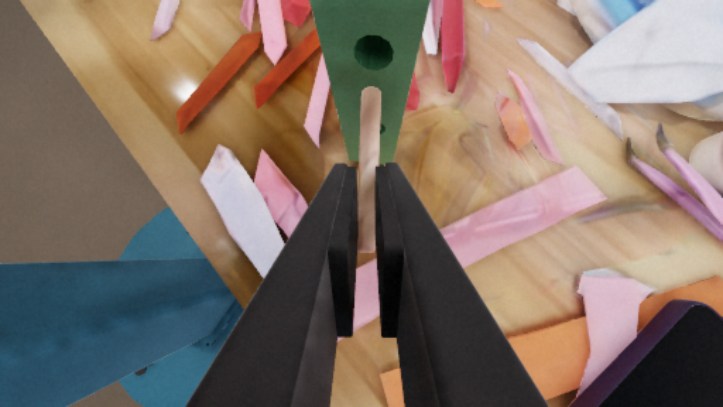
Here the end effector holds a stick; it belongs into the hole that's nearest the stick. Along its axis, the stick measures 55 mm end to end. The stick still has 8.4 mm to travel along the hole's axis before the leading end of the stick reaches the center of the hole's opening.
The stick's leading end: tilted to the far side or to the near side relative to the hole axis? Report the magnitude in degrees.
Near side, 12°
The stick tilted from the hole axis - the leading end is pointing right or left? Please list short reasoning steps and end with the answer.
Leading end at [371, 90]
50 mm back along its center line: [366, 237]
If it were straight, that would be at [349, 237]
The difference has a component of 17.7 px right
At about 3.13 px/mm, that's 17.7 / 3.13 = 5.7 mm
Its back end leans asin(5.7 / 50) = 7° that way, so its leading end points left
=> Left
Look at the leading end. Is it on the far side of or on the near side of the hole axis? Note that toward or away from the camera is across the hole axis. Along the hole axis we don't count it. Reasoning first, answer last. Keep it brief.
Leading end at [371, 90], hole at [373, 54]
Gap along the axis ≈ 8.4 mm
Pushed straight in, it lands at [374, 69]
Its miss has a component of 15.4 px to the far side
Scale that way ≈ 2.47 px/mm
Offset = 15.4 / 2.47 = 6.2 mm
=> Far side
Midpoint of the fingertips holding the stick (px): [366, 197]
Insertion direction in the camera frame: [0.14, -0.97, 0.21]
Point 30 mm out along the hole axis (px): [360, 138]
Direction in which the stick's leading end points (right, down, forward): [0.04, -1.00, -0.01]
